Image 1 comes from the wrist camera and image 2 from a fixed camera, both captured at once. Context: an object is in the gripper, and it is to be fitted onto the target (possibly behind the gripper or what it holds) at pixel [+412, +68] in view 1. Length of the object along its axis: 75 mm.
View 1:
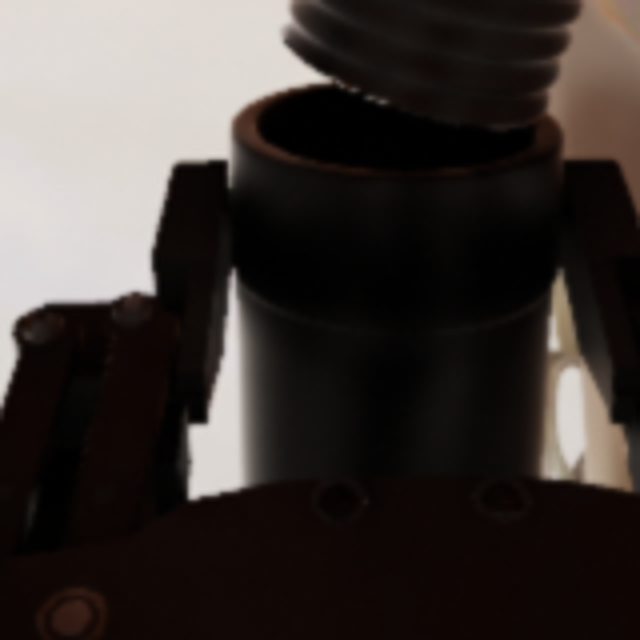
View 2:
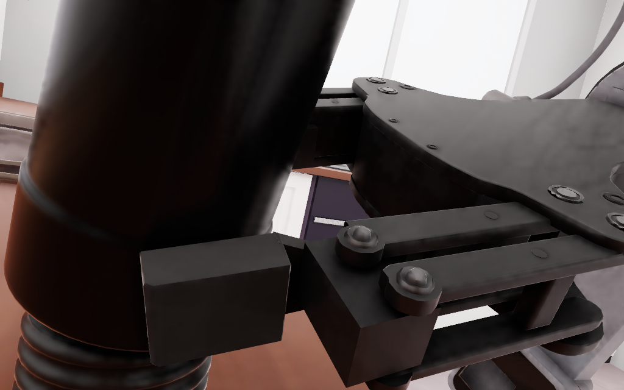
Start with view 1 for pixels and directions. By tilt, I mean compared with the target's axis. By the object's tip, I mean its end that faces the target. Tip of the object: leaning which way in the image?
Left
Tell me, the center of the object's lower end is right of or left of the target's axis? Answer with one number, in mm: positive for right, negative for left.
0
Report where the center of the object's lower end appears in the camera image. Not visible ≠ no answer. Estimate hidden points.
(396, 122)
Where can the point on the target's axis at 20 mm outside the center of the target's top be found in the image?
(368, 207)
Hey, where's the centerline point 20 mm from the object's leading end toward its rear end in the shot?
(393, 267)
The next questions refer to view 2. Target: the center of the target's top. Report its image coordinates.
(130, 306)
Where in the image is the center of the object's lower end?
(137, 270)
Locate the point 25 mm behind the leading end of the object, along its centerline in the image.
(171, 155)
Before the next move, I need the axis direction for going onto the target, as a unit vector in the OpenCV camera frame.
[-0.21, 0.97, 0.13]
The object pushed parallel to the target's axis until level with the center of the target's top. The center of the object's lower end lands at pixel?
(131, 306)
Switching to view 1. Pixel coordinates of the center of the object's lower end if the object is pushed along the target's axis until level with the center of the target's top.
(413, 68)
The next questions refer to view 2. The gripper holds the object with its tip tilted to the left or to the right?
The tip is tilted to the left.
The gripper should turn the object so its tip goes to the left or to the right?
So the tip goes to the right.
